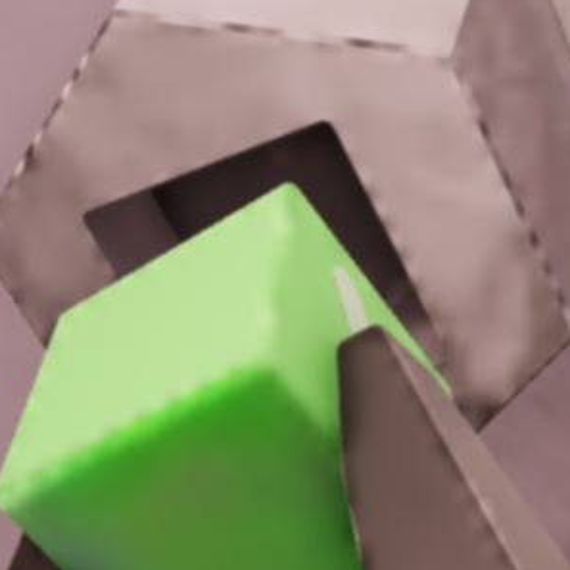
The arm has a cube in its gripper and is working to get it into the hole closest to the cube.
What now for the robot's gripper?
Tilt the cube's rear end 7° to the left, pivoting on its leading end. Turn it 8° clockwise, as seen from its rear end. Shift the cube 1.7 mm to the left and 4.0 mm further from the camera. Then push it straight in.

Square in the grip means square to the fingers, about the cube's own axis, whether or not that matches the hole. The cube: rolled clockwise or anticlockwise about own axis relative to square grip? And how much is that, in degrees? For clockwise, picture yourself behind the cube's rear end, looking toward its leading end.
1° anticlockwise
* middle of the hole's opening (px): (264, 287)
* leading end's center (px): (256, 352)
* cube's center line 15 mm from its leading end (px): (238, 451)
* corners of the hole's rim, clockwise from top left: (78, 214), (329, 117), (451, 360), (209, 430)
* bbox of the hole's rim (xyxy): [78, 117, 451, 430]
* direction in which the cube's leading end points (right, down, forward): [0.12, -0.58, 0.80]
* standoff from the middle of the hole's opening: 16.6 mm
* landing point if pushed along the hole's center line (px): (292, 264)
